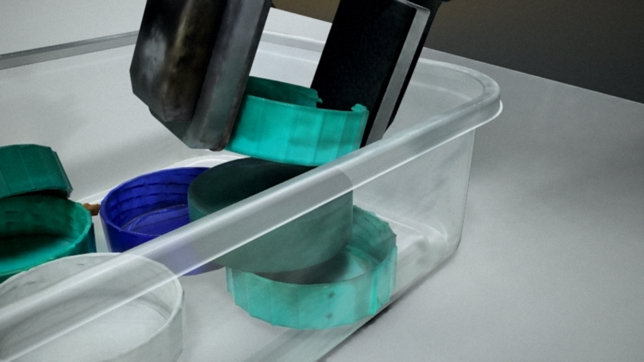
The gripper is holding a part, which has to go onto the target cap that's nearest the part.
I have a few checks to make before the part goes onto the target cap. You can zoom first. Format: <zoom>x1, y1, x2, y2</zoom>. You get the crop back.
<zoom>120, 0, 450, 330</zoom>
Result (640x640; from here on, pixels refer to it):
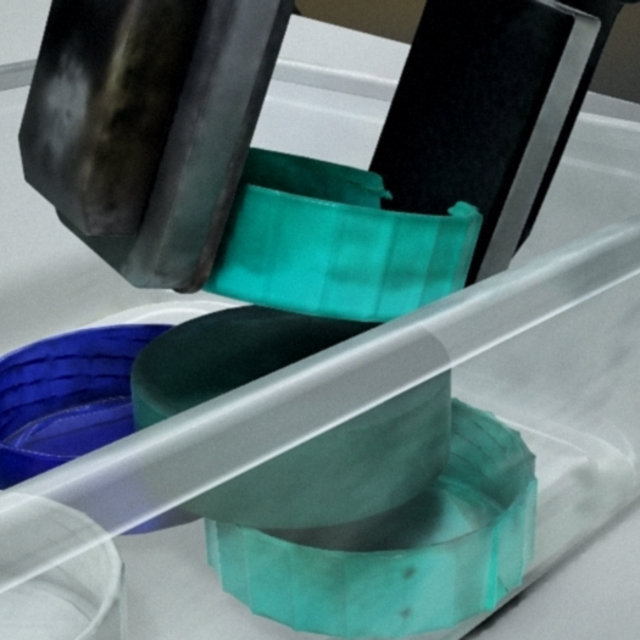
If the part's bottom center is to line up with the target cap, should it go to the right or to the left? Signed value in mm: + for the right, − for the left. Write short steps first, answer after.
Bottom at (285, 277), target cap at (291, 361)
Gap along the axis ≈ 10.7 mm
Pushed straight on, it lands at (288, 362)
Its miss has a component of 3.2 px to the left
Scale that way ≈ 8.52 px/mm
Offset = 3.2 / 8.52 = 0.4 mm
Answer: 0.4
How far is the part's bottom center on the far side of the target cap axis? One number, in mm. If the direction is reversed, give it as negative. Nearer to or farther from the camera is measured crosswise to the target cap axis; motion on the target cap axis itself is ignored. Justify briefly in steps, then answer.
Bottom at (285, 277), target cap at (291, 361)
Gap along the axis ≈ 10.7 mm
Pushed straight on, it lands at (288, 362)
Its miss has a component of 0.2 px nearer to the camera
Scale that way ≈ 3.58 px/mm
Offset = 0.2 / 3.58 = 0.1 mm
Answer: -0.1
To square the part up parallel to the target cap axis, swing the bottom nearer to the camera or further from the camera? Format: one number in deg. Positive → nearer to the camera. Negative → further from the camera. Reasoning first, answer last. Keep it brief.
If it were straight, the part would be seen about 69° from end-on
It's seen about 79° from end-on
Its rear end leans 79 - 69 = 10° further from the camera, so its bottom points nearer to the camera
Answer: -10
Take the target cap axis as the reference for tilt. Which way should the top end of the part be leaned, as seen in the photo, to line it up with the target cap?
Left
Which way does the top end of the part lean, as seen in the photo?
Right
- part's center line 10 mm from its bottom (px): (302, 192)
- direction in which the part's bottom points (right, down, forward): [-0.20, 0.95, 0.22]
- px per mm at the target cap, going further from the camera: 3.6
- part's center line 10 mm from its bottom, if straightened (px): (283, 193)
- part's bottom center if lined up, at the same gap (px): (289, 277)
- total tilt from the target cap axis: 16°
